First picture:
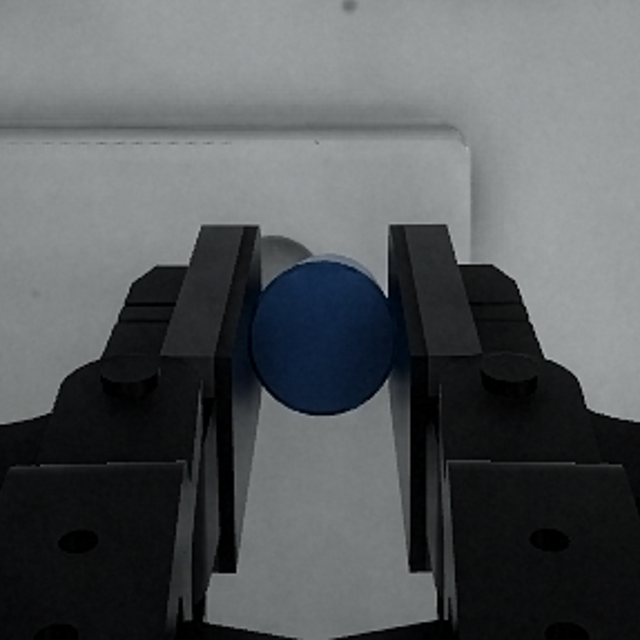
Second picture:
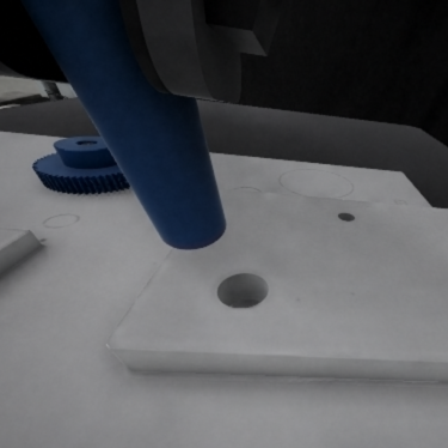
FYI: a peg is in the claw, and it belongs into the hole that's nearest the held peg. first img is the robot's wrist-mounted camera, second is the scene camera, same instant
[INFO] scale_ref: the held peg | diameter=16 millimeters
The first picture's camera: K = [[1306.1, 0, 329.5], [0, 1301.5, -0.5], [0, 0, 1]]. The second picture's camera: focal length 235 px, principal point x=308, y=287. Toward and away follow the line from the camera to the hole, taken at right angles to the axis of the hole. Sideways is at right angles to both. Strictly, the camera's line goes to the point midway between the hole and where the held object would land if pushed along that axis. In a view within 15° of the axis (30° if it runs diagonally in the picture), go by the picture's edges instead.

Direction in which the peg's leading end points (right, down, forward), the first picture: [0.01, 0.18, 0.98]
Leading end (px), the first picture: x=329, y=310
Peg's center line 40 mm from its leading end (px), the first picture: x=324, y=331
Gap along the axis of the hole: 24.8 mm
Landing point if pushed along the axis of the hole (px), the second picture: x=212, y=294
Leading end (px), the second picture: x=194, y=227

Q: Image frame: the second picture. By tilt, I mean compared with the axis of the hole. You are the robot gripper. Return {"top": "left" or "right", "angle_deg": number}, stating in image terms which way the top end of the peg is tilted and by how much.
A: {"top": "left", "angle_deg": 4}

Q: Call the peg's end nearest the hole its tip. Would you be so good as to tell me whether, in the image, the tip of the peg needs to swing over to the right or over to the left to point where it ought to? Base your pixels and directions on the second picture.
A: It needs to swing 4° over to the left.

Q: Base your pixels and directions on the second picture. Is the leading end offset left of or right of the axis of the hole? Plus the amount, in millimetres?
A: Left, 10.0 mm
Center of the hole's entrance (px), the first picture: x=272, y=287
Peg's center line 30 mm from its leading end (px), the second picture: x=133, y=75

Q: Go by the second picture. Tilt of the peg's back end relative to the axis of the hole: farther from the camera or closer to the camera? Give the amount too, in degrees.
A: Closer, 13°

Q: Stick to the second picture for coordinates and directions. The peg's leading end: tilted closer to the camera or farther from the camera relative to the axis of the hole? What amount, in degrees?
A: Farther, 13°
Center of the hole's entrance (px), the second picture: x=243, y=289
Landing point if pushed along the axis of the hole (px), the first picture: x=330, y=266
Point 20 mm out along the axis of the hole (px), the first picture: x=265, y=325
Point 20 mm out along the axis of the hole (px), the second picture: x=236, y=238
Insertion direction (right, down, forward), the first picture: [0.01, -0.05, 1.00]

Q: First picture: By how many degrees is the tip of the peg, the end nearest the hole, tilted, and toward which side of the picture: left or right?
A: 2° to the right

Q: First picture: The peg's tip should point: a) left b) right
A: a
